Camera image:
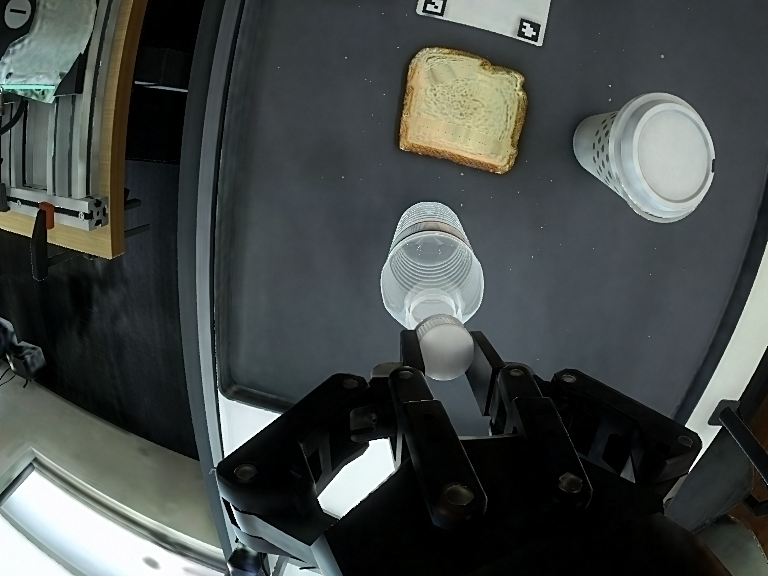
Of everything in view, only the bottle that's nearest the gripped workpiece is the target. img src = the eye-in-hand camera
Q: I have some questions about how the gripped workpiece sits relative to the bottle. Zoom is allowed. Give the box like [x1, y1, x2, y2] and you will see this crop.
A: [370, 260, 500, 390]
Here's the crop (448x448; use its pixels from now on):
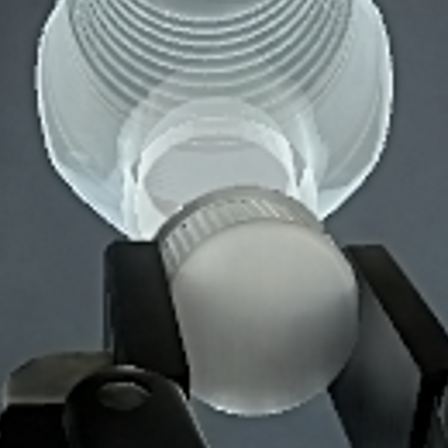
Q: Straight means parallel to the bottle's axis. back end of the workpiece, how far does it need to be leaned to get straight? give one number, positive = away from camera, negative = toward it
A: +13°
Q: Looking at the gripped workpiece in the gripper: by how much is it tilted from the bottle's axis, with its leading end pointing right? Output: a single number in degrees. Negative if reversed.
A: -10
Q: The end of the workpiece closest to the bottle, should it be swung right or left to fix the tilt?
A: It should be swung right.
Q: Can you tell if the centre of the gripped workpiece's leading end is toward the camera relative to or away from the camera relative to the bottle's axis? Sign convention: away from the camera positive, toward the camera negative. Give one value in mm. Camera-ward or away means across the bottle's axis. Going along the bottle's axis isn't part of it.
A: 8.2
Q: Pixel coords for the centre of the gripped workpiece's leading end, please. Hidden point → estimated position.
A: [239, 284]
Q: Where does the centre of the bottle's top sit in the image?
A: [216, 209]
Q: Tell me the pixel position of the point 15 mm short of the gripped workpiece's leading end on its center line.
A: [261, 318]
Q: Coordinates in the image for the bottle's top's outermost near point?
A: [214, 132]
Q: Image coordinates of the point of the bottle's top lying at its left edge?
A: [134, 211]
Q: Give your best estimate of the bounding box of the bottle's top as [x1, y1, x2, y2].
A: [134, 133, 298, 281]
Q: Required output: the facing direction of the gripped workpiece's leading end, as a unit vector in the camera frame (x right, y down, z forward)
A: [-0.04, -0.14, 0.99]
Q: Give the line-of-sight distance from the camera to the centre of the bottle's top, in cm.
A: 17.6 cm
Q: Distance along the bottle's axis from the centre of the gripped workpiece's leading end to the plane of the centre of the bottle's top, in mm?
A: 6.2 mm
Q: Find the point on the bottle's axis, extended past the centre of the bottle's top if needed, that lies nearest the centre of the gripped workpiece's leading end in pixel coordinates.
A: [216, 230]
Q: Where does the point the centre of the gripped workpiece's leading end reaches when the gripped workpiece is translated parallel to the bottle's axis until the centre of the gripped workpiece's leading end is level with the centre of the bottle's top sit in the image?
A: [238, 262]
